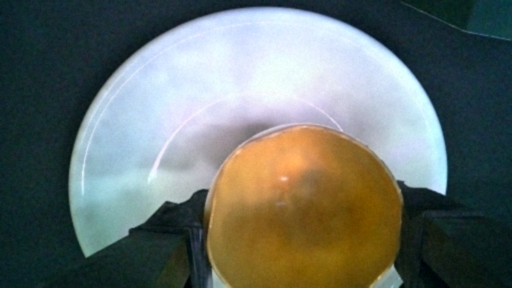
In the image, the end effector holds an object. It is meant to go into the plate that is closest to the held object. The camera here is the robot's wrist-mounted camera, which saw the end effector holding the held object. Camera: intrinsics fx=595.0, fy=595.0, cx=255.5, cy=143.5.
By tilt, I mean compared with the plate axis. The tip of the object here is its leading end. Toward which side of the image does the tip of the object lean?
Left
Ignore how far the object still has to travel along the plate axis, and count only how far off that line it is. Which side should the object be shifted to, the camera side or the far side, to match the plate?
The far side, 1.4 mm.
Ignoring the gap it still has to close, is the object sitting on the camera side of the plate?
Yes
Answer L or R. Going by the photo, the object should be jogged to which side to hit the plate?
L
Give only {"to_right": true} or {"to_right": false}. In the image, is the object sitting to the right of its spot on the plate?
{"to_right": true}
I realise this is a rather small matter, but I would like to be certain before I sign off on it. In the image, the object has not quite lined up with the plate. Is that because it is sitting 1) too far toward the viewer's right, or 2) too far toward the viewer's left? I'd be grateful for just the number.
1
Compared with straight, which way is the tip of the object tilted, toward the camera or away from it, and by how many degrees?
Away from the camera, 10°
